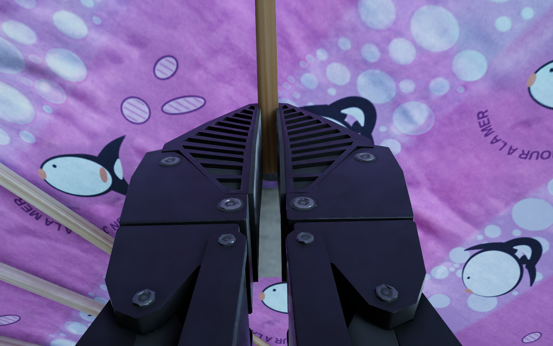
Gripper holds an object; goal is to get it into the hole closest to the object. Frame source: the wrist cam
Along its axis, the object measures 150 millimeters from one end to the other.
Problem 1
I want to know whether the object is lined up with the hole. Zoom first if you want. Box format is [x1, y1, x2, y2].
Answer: [230, 100, 330, 200]
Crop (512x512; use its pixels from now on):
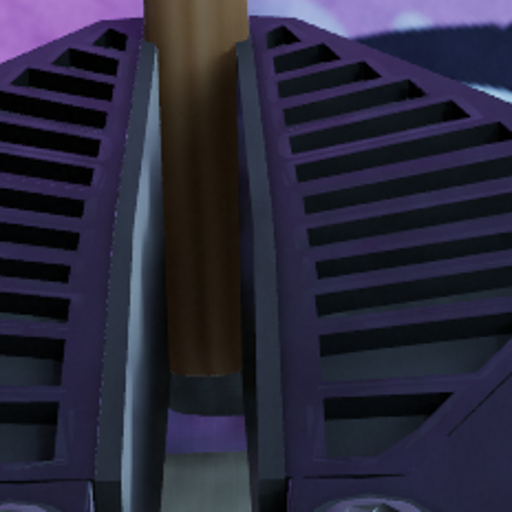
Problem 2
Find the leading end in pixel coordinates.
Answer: (206, 367)
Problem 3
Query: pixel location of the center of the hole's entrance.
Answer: (229, 391)
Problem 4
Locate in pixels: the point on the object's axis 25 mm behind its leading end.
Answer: (196, 46)
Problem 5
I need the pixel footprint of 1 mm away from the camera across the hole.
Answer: 6.0
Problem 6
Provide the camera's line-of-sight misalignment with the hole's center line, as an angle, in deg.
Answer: 62.4°
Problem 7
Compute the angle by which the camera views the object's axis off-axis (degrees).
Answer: 63.9°
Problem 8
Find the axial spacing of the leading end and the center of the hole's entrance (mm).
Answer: 3.0 mm
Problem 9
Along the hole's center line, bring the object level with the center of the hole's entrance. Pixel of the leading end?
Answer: (207, 402)
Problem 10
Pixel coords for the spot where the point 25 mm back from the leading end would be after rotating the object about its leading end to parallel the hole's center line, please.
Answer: (195, 47)
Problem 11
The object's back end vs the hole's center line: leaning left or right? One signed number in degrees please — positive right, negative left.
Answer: 0.2
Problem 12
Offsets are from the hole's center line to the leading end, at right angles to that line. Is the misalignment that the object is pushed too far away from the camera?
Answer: No
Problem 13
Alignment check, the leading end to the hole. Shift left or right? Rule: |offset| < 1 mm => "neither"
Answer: right
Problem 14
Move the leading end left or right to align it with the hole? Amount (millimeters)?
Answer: right, 1.7 mm
